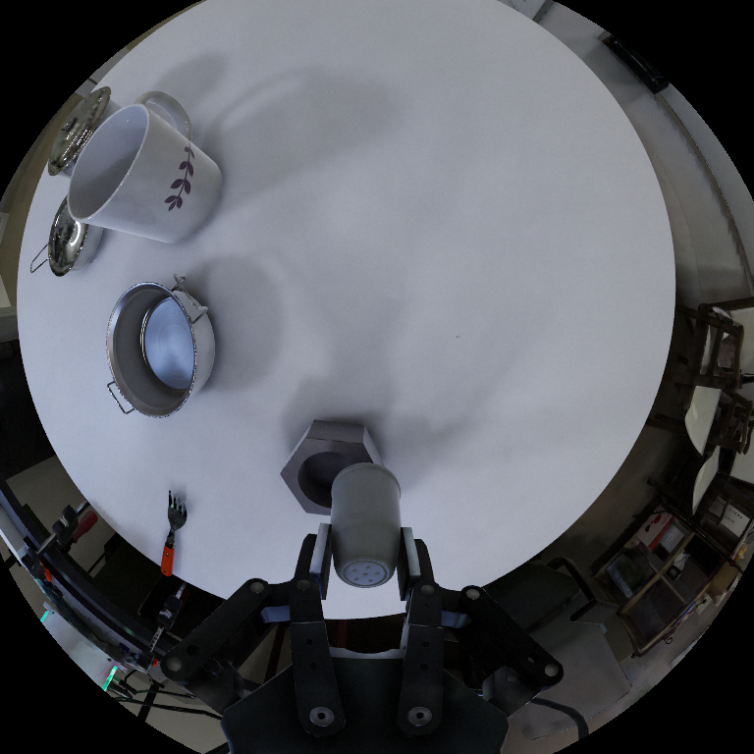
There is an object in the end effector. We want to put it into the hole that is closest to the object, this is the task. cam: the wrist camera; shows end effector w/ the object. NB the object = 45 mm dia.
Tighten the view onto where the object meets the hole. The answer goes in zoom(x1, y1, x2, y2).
zoom(300, 360, 510, 570)
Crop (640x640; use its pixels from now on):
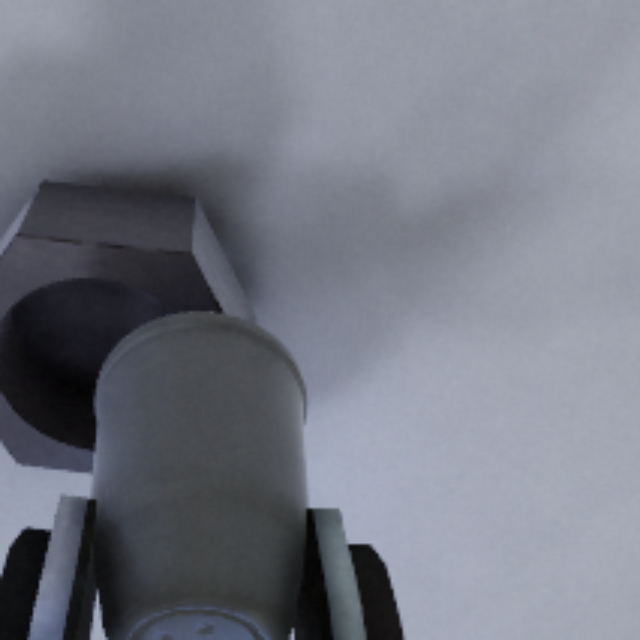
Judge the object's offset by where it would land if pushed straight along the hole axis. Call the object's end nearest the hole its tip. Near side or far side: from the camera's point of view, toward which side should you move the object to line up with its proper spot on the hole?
Far side
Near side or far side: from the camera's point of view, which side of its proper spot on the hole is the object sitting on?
Near side
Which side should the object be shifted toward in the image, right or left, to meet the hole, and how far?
Left, 24.0 mm
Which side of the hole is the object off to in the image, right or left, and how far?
Right, 24.0 mm
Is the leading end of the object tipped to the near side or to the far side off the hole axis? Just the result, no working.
Far side
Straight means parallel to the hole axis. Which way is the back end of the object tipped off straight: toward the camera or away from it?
The back end is tipped toward the camera.
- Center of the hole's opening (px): (96, 370)
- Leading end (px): (201, 398)
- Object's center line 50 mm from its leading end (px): (198, 557)
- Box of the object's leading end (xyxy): [97, 308, 305, 476]
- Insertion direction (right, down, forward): [-0.02, -0.23, 0.97]
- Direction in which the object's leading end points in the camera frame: [-0.02, -0.20, 0.98]
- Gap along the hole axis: 14.1 mm
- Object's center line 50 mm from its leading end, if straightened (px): (197, 563)
